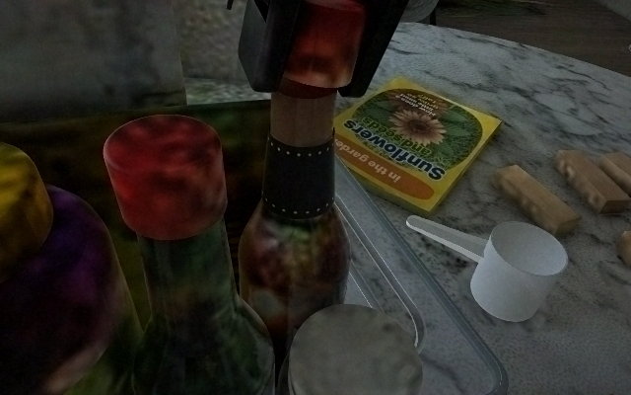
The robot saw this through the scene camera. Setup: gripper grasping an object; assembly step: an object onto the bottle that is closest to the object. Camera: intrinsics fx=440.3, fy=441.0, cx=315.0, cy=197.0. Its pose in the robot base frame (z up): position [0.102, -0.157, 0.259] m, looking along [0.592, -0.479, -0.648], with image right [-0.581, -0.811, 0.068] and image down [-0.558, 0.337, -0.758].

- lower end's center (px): (310, 69)
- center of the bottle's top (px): (304, 82)
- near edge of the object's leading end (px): (310, 85)
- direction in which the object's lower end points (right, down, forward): [-0.22, 0.80, 0.56]
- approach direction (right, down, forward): [-0.07, 0.76, 0.65]
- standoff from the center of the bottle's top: 5.6 mm
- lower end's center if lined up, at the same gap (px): (305, 65)
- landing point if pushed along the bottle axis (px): (309, 86)
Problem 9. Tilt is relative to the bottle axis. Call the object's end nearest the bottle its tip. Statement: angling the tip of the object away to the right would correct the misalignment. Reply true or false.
true
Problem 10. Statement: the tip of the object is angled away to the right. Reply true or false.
false
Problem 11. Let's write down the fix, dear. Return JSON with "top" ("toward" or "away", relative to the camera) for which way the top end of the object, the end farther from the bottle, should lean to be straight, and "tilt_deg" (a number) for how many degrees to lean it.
{"top": "toward", "tilt_deg": 5}
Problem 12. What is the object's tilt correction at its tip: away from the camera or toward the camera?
The tip needs 5° away from the camera.
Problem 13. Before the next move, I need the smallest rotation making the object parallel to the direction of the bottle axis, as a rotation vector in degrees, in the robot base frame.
[-10, 1, 0]
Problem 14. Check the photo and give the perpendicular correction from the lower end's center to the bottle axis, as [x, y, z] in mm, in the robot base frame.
[3.2, -0.4, 0.0]
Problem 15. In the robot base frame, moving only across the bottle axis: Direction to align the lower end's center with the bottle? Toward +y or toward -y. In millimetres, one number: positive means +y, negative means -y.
-0.4
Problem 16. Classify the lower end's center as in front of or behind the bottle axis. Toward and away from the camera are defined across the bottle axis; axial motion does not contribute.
in front
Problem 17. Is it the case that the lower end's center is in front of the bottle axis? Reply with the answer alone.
yes
